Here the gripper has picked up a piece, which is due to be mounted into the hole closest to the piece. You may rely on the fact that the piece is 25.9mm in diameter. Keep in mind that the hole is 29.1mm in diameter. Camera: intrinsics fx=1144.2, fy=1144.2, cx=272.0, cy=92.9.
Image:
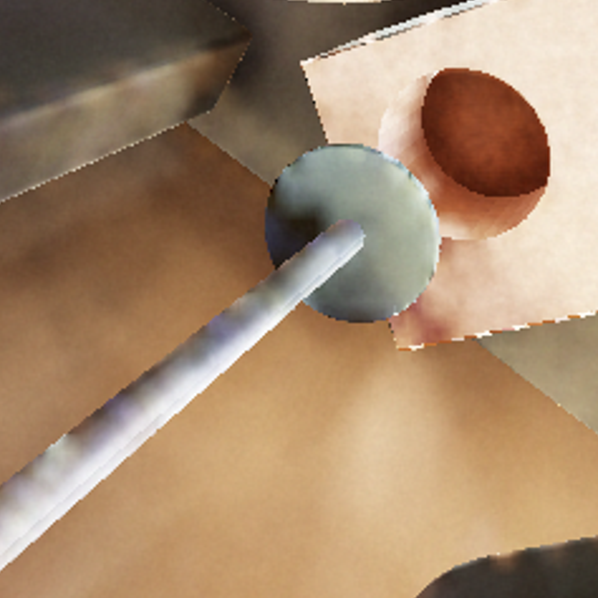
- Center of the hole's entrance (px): [461, 155]
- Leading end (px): [352, 231]
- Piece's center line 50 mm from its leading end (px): [189, 367]
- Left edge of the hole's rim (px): [376, 147]
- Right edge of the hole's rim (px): [550, 164]
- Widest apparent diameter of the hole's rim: 179 px
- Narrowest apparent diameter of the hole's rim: 166 px
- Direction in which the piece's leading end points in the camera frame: [0.40, -0.17, 0.90]
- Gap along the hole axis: 33.7 mm
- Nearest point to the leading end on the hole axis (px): [401, 210]
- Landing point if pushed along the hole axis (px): [418, 174]
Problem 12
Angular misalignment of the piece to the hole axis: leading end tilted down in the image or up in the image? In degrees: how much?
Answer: 0°
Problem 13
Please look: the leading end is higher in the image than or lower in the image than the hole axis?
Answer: Lower
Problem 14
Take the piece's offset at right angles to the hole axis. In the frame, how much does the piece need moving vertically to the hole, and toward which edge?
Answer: 4.0 mm, toward the top edge
